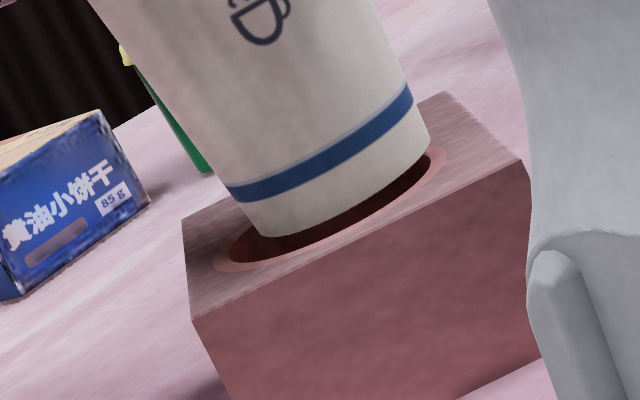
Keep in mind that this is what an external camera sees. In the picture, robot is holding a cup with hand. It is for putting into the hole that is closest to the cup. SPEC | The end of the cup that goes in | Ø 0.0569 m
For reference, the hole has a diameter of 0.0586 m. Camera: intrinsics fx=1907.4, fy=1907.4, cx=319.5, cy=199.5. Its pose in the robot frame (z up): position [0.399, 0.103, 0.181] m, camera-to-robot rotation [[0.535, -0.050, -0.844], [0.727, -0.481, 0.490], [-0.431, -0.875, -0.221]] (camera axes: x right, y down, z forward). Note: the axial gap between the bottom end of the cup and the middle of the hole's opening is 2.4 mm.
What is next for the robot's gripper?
Swing the cup's rear end 4° right, pivoting on its leading end. Move the cup 6.3 mm left and 5.3 mm towards the camera. Then guide it straight in.
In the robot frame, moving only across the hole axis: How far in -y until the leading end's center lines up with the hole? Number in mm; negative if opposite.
8.1
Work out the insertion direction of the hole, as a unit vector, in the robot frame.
[0.00, 0.00, -1.00]
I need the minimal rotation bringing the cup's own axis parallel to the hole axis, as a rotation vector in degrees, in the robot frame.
[-4, 1, 0]
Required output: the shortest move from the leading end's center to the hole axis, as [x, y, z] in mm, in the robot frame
[1.3, -8.1, 0.0]
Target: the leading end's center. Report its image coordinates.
[344, 184]
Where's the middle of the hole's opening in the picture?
[328, 207]
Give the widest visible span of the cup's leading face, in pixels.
196
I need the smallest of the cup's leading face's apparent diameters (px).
47
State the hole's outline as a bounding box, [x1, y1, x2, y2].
[228, 154, 429, 262]
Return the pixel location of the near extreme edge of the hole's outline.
[339, 231]
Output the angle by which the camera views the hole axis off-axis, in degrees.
77
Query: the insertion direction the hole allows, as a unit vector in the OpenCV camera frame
[0.43, 0.88, 0.22]
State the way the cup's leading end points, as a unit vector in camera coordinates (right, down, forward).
[0.48, 0.84, 0.24]
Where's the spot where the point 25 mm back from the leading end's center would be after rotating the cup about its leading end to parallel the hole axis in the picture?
[303, 100]
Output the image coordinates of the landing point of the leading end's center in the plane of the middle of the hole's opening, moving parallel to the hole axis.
[348, 192]
